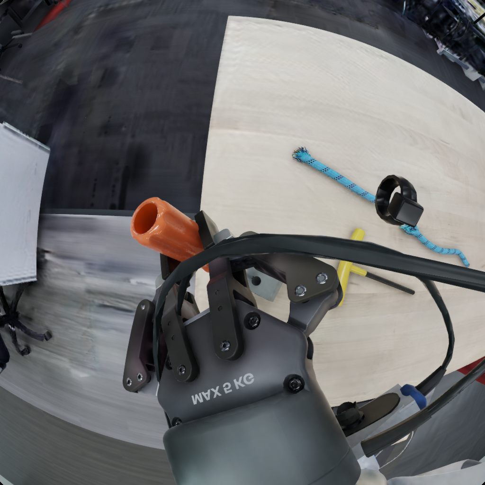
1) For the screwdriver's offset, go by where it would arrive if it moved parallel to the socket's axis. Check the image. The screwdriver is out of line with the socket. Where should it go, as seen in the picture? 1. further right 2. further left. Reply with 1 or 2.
1
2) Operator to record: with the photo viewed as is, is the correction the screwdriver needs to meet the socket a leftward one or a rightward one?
Rightward
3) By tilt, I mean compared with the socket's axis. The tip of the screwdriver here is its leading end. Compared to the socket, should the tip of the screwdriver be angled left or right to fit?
Left.
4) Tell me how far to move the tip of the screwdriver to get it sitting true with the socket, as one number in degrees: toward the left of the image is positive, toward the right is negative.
5.2°
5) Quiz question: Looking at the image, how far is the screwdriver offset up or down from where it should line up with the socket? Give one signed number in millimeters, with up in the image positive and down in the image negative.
+4 mm
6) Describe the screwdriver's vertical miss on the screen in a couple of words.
Too far up
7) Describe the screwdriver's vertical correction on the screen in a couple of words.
Move it down
